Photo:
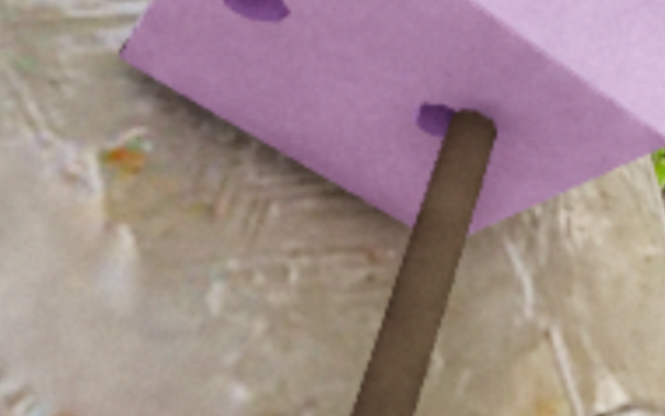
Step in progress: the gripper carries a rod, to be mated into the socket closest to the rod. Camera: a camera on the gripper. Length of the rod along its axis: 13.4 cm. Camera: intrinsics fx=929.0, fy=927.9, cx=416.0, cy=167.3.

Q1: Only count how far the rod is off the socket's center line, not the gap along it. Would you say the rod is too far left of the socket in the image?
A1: No
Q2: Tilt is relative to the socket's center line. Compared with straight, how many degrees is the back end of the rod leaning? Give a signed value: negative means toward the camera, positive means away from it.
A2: -7.5°
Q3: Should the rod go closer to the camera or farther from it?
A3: Farther
